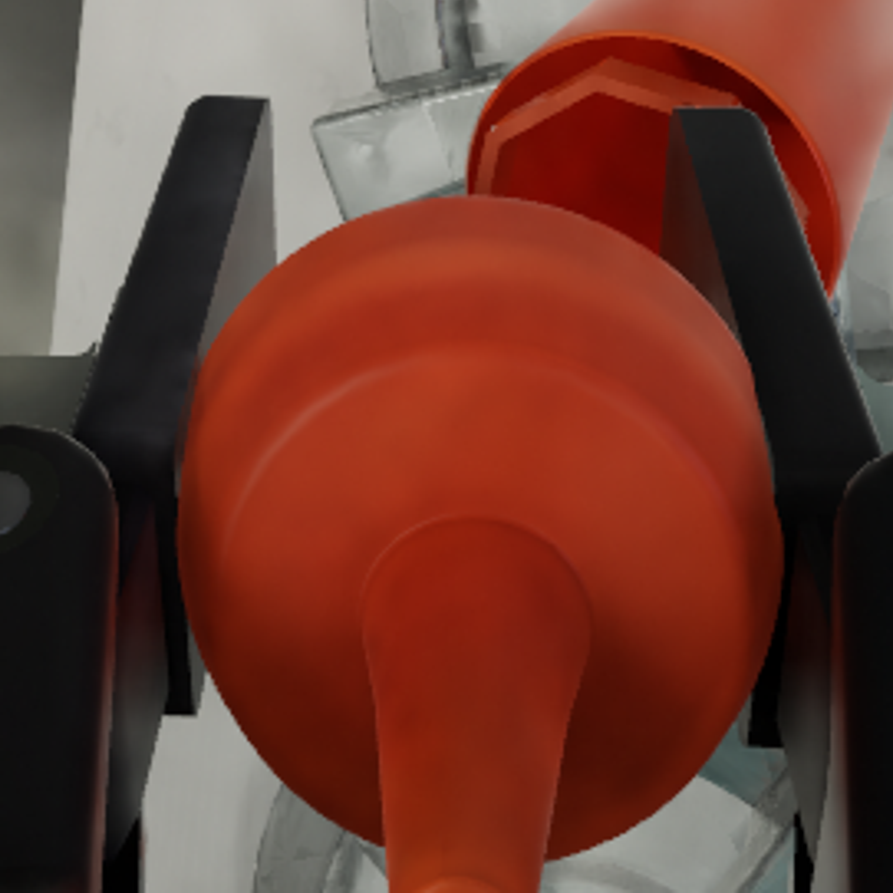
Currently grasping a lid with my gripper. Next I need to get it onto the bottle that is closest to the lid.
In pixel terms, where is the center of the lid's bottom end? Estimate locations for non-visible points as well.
[475, 483]

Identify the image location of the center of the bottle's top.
[621, 243]

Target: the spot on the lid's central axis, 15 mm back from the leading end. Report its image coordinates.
[482, 638]

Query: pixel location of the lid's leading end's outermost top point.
[477, 189]

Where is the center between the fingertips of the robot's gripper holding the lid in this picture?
[470, 205]

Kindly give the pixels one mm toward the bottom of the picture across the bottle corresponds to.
11.4

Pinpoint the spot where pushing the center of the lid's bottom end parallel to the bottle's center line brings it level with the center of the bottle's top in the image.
[627, 246]

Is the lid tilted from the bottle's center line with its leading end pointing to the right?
no

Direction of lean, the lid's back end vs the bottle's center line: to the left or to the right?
right

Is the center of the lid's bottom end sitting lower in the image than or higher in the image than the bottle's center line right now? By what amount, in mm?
0.2 mm lower

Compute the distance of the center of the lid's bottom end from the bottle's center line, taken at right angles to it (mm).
0.5
